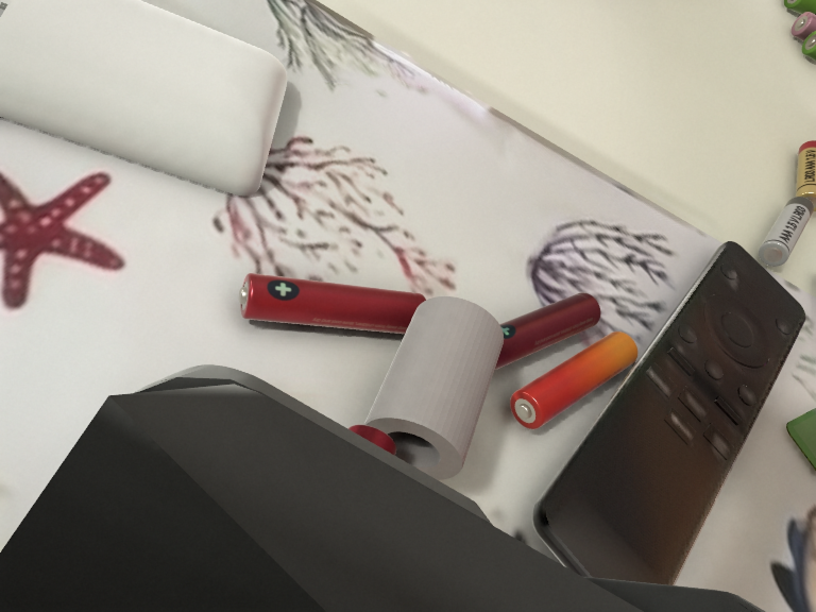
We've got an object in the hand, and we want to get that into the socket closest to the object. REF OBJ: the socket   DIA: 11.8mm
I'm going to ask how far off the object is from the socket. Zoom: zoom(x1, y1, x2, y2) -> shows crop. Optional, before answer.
zoom(250, 360, 490, 600)
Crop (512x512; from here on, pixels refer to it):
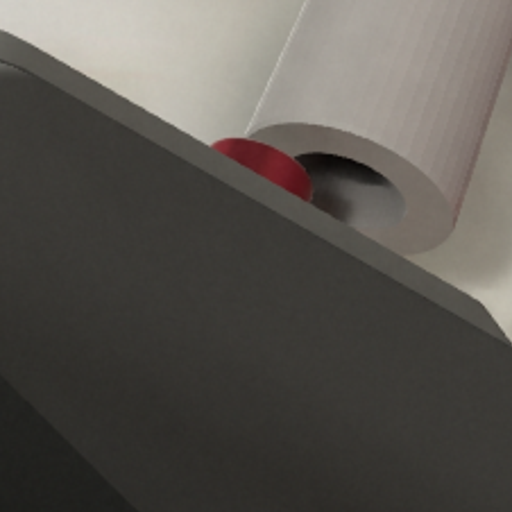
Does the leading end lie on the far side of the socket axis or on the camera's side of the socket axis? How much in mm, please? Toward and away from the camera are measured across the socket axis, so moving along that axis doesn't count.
camera's side, 4.0 mm
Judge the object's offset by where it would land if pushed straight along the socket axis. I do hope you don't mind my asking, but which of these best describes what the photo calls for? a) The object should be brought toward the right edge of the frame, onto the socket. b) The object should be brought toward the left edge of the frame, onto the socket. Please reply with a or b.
a
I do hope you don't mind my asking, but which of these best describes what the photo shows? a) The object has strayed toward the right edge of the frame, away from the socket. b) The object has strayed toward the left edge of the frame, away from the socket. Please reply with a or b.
b
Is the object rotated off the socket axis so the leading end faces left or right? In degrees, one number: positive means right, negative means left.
0
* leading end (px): (265, 158)
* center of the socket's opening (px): (344, 191)
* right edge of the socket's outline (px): (406, 218)
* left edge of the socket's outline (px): (283, 165)
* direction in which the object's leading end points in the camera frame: [0.32, -0.71, 0.62]
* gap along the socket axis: 2.1 mm
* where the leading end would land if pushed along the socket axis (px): (274, 137)
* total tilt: 1 degree
